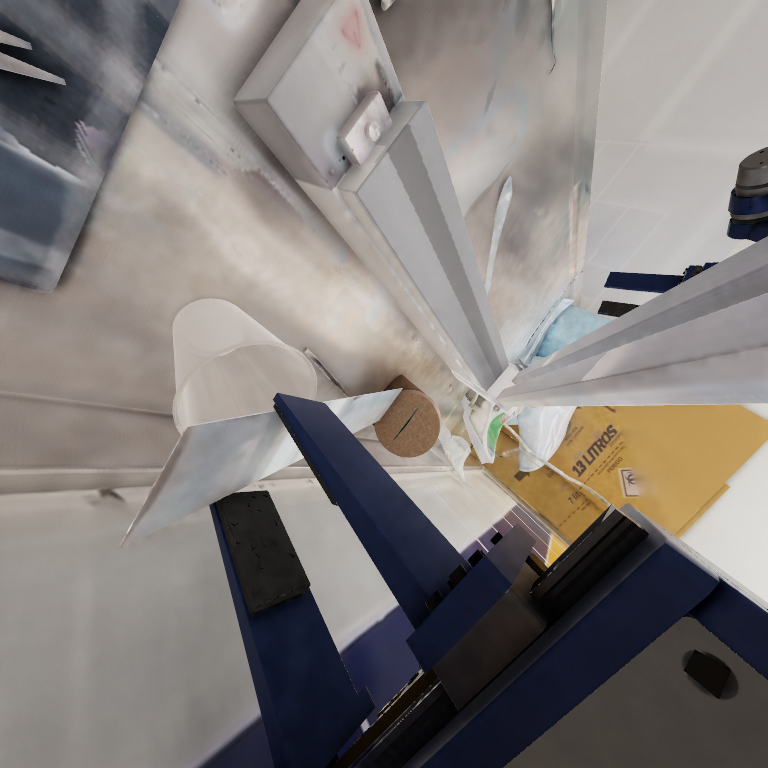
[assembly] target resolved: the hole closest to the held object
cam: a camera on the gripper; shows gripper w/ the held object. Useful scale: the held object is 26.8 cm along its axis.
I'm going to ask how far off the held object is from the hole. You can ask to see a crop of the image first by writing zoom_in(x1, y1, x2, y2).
zoom_in(310, 320, 440, 450)
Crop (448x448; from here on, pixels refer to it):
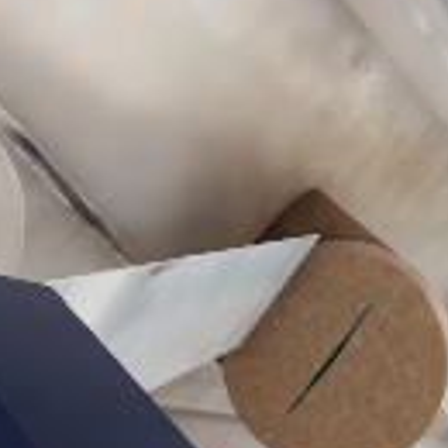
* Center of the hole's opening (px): (330, 360)
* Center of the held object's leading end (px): (279, 290)
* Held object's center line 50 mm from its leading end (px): (235, 306)
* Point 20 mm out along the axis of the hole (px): (318, 370)
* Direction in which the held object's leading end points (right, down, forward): [0.29, -0.02, 0.96]

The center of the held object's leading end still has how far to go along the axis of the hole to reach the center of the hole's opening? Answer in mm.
Unclear at this size: probably 0 to 20 mm. A closer look would settle it.
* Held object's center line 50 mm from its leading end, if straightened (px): (238, 308)
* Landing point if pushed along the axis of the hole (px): (279, 290)
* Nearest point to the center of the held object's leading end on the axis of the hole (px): (330, 360)

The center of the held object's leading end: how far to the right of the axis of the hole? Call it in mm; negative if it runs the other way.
-18.6

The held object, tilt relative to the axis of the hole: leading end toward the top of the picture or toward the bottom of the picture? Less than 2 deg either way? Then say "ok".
ok

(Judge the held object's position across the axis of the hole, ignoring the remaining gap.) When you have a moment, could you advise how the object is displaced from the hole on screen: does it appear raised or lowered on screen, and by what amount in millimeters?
Raised, 23.9 mm

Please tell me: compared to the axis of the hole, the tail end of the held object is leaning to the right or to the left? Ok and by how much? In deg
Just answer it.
Left, 1.0 deg
